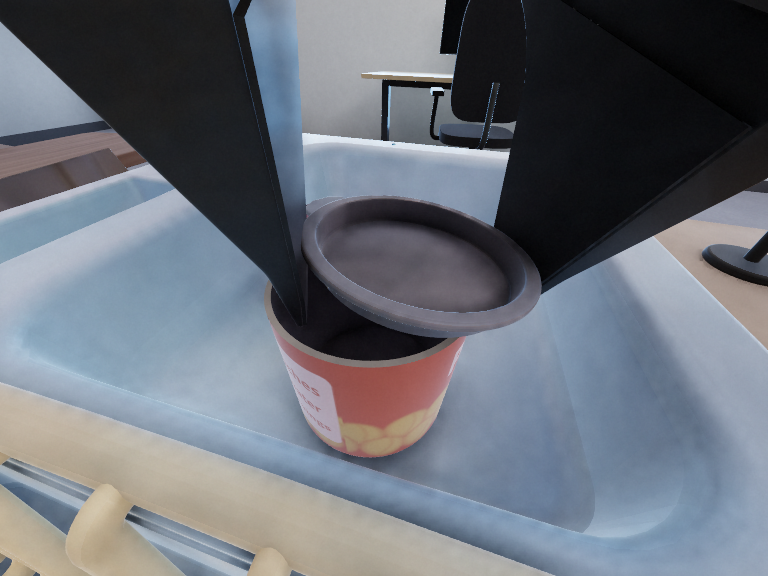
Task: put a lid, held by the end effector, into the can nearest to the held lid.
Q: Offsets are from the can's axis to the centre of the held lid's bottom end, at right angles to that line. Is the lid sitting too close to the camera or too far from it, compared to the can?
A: Too far
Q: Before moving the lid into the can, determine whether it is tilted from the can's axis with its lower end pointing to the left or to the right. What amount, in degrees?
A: Left, 8°
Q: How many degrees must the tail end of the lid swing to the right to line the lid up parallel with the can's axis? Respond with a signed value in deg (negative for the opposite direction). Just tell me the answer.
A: -8
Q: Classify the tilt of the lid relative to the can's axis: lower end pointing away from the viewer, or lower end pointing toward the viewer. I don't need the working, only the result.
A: Toward
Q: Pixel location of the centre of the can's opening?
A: (372, 280)
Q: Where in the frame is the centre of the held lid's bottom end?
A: (415, 264)
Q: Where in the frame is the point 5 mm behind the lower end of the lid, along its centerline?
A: (419, 250)
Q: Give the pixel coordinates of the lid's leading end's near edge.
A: (419, 336)
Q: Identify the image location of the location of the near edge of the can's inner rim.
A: (359, 363)
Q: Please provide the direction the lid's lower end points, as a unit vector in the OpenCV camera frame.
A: [-0.17, 0.77, 0.61]
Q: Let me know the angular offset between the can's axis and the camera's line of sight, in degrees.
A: 51°
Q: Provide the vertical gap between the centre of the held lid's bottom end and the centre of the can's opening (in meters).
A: 0.0044 m
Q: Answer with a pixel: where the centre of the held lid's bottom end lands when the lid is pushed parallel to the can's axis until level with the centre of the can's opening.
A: (413, 276)
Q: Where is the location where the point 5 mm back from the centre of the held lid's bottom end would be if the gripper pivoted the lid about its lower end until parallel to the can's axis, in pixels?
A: (416, 250)
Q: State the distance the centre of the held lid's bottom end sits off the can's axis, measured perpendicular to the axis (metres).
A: 0.0131 m
